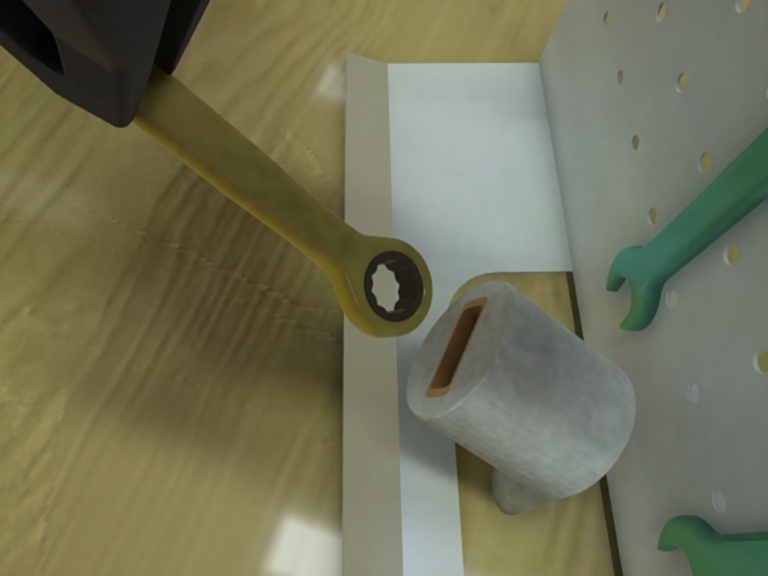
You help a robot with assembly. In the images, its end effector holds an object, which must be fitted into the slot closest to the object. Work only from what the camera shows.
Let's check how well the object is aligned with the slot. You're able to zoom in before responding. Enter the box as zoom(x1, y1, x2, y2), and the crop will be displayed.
zoom(140, 80, 560, 500)
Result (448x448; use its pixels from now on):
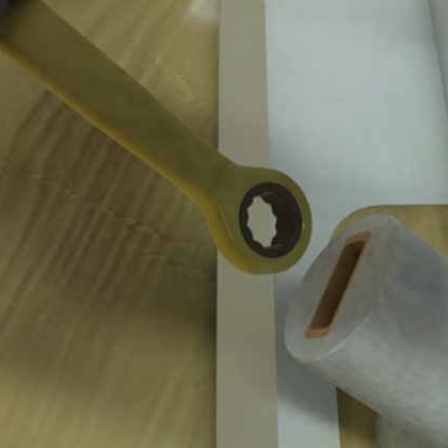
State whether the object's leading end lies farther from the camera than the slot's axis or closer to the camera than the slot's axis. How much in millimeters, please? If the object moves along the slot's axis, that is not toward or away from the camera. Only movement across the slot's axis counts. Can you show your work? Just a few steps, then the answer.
Leading end at [298, 251], slot at [338, 283]
Gap along the axis ≈ 12.5 mm
Pushed straight in, it lands at [342, 282]
Its miss has a component of 2.9 px closer to the camera
Scale that way ≈ 2.02 px/mm
Offset = 2.9 / 2.02 = 1.4 mm
So: closer, 1.4 mm
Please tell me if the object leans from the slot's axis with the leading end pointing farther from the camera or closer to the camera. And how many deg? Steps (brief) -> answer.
If it were straight, the object would be seen about 69° from end-on
It's seen about 62° from end-on
Its back end leans 69 - 62 = 7° closer to the camera, so its leading end points farther from the camera
So: farther, 7°
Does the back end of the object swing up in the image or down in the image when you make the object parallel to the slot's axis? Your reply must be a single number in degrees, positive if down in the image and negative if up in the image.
3
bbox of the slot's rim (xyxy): [308, 238, 367, 330]
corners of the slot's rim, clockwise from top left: [346, 244], [367, 238], [329, 327], [308, 330]
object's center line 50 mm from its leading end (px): [110, 97]
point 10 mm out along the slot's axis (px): [303, 259]
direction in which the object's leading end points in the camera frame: [0.71, 0.58, 0.41]
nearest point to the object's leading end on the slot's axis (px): [294, 253]
